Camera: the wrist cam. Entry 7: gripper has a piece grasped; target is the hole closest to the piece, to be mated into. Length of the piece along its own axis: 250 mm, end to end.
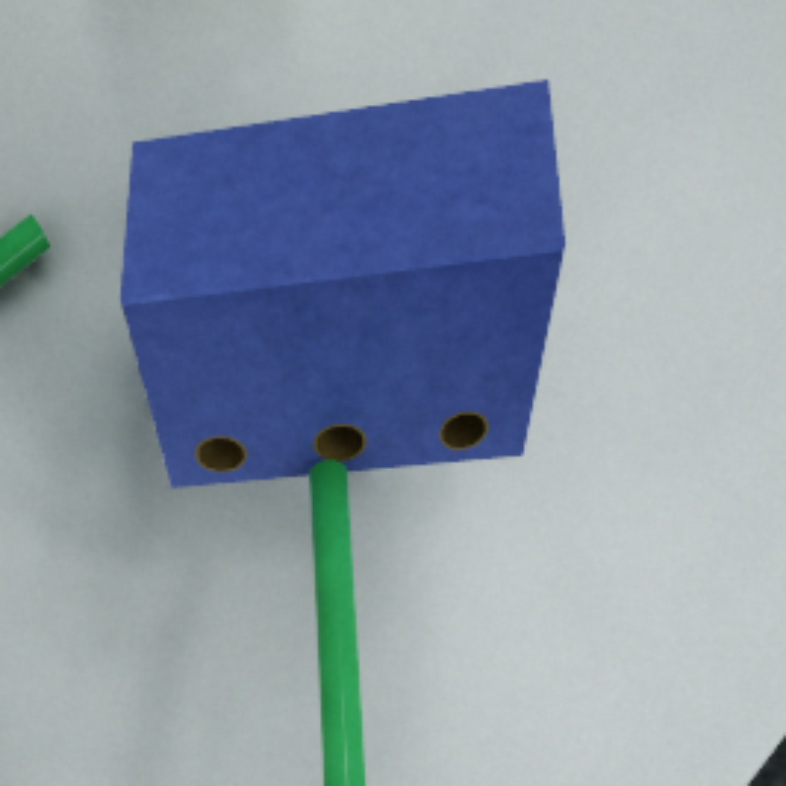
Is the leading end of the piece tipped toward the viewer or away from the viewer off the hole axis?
Away
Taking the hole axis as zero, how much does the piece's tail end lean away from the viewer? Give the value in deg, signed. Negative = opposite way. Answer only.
-2
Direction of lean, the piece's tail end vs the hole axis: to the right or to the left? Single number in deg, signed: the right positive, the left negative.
1
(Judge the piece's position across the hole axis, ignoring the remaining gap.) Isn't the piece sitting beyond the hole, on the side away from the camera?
Yes
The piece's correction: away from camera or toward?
Toward the camera.
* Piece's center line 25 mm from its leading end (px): (331, 561)
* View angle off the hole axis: 46°
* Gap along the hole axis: 3 mm
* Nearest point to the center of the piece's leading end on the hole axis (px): (339, 452)
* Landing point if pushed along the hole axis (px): (328, 464)
